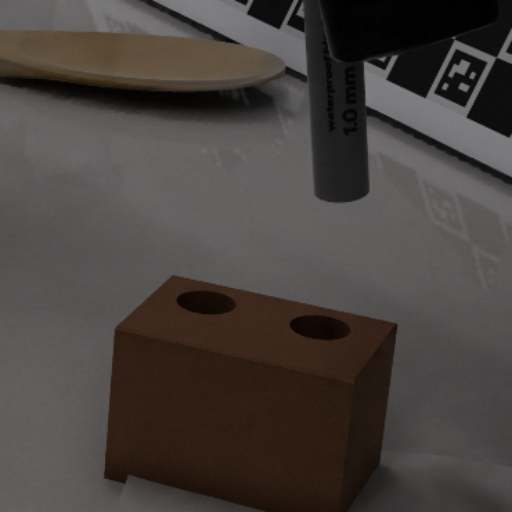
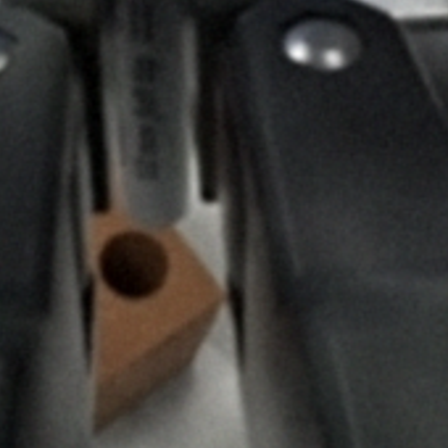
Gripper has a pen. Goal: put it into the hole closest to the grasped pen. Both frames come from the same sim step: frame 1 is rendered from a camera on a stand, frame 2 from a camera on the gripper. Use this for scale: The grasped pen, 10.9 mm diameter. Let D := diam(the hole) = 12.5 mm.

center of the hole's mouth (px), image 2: [133, 264]
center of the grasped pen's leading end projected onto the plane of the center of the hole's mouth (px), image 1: [324, 336]
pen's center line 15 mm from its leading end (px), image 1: [338, 120]
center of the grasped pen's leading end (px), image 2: [155, 195]

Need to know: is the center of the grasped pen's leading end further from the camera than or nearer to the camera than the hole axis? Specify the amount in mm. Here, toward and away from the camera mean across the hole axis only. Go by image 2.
4.3 mm nearer

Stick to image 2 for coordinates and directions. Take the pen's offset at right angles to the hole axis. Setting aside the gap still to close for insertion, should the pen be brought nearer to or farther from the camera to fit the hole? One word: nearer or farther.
farther
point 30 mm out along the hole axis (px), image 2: [165, 177]

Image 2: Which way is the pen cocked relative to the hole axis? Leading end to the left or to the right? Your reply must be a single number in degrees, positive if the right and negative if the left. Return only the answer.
10

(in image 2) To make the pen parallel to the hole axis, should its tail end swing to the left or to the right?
right
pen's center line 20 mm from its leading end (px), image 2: [152, 121]
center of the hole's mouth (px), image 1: [320, 327]
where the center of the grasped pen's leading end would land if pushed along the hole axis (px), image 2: [123, 285]
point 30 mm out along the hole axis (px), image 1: [335, 189]
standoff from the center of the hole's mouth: 31.3 mm
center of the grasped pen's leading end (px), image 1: [341, 190]

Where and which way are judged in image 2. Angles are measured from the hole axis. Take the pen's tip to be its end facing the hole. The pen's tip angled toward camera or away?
away

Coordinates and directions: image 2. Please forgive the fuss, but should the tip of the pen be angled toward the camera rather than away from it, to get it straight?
Yes

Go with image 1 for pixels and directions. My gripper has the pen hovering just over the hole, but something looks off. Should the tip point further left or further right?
Further left.

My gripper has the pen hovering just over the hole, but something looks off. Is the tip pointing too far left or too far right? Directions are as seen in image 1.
Too far right.
